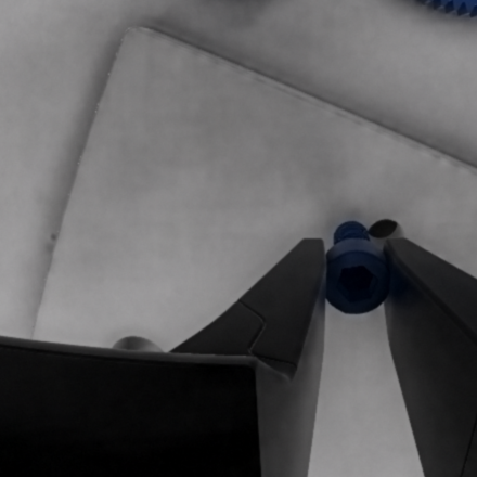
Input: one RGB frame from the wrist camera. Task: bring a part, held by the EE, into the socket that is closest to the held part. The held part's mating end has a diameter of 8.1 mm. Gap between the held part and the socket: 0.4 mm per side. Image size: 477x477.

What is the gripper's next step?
Move the part 0.8 cm right and 0.3 cm away from the camera. Then guide it straight in.
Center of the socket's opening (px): (385, 238)
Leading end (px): (351, 237)
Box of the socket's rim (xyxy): [366, 219, 404, 256]
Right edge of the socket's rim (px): (404, 233)
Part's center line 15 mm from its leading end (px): (353, 259)
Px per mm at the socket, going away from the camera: 4.0
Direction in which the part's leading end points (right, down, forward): [0.04, -0.13, 0.99]
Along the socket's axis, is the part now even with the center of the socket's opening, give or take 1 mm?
No
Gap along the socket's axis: 0.3 cm
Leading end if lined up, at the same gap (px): (386, 241)
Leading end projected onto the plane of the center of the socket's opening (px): (350, 233)
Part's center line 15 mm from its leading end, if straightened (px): (353, 259)
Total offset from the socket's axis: 0.8 cm
